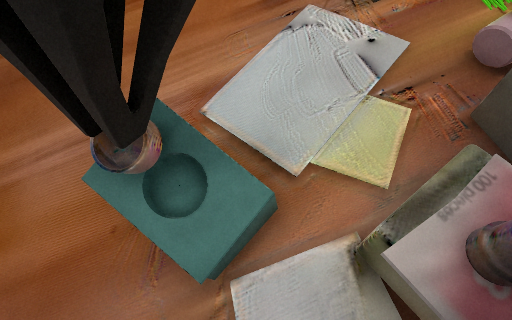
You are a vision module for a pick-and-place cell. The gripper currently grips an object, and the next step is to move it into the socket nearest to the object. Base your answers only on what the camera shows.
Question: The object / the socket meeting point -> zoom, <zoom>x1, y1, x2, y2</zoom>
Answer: <zoom>50, 60, 280, 290</zoom>
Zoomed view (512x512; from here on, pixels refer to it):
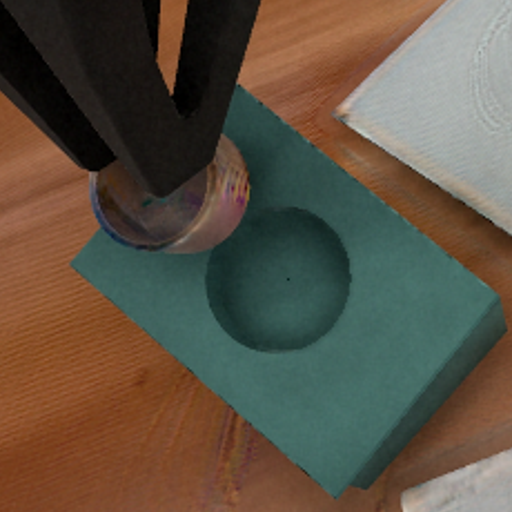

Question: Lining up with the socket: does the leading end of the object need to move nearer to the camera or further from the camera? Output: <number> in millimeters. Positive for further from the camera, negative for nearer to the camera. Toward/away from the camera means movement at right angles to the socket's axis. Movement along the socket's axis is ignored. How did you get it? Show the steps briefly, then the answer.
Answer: Leading end at (190, 189), socket at (277, 278)
Gap along the axis ≈ 9.0 mm
Pushed straight in, it lands at (208, 195)
Its miss has a component of 88.2 px further from the camera
Scale that way ≈ 4.45 px/mm
Offset = 88.2 / 4.45 = 19.8 mm
Final answer: -19.8

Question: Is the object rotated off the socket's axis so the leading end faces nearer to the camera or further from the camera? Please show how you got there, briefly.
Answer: If it were straight, the object would be seen about 26° from end-on
It's seen about 34° from end-on
Its back end leans 34 - 26 = 8° further from the camera, so its leading end points nearer to the camera
Final answer: nearer
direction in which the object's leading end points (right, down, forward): [0.19, 0.08, 0.98]
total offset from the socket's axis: 24.4 mm
